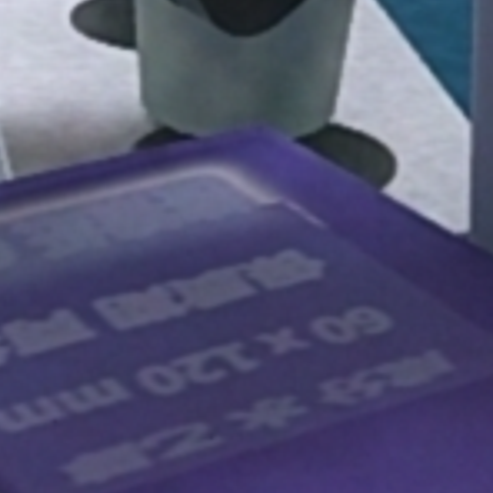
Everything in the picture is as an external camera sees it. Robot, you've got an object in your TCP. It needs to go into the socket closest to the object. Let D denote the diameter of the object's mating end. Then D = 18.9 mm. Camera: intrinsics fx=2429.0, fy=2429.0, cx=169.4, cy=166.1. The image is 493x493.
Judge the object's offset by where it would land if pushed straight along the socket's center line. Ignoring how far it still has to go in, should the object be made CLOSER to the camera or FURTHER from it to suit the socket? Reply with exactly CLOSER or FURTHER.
CLOSER
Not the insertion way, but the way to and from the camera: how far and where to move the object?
5.9 mm closer to the camera
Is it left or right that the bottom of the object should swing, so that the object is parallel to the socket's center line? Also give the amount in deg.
right, 3°
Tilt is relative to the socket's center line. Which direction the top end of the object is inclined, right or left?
It is inclined to the right.
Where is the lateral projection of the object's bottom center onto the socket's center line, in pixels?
[261, 130]
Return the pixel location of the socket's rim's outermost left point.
[124, 158]
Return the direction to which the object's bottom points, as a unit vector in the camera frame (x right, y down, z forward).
[-0.05, 0.91, 0.41]
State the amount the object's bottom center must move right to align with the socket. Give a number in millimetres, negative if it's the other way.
2.1
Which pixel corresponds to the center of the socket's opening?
[260, 161]
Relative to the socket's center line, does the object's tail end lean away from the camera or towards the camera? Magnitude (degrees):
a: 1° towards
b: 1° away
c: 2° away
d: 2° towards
d
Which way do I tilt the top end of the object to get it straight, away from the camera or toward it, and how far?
Away from the camera, 2 degrees
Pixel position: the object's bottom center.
[237, 104]
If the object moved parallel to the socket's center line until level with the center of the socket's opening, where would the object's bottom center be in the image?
[236, 135]
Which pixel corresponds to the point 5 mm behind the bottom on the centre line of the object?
[241, 50]
